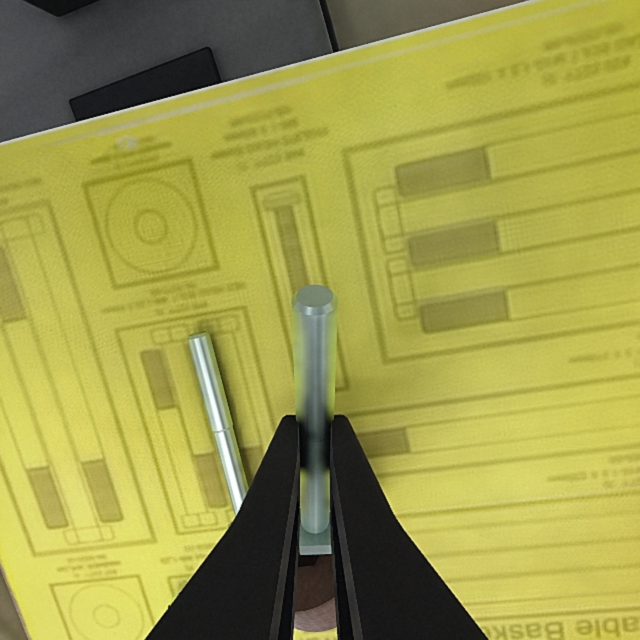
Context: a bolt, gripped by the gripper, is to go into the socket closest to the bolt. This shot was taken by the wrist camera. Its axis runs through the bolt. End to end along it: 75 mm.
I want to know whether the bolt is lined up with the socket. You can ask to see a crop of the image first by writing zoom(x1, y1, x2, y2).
zoom(150, 350, 430, 630)
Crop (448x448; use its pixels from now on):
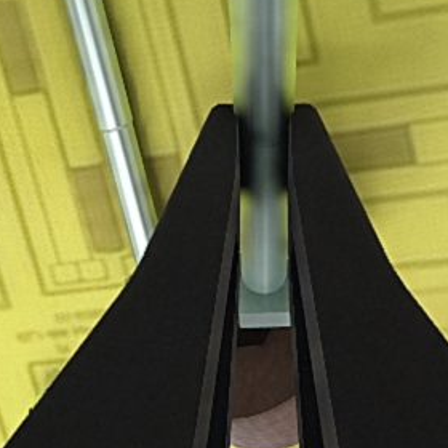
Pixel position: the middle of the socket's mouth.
[238, 301]
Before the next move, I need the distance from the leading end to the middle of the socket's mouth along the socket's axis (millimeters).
6
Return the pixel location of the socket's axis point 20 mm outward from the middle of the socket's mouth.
[201, 254]
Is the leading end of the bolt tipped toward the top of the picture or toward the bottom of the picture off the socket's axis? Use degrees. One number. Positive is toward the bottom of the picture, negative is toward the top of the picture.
8
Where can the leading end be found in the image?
[264, 289]
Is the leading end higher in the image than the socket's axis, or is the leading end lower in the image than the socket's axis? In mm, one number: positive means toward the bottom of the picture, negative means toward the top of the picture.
1
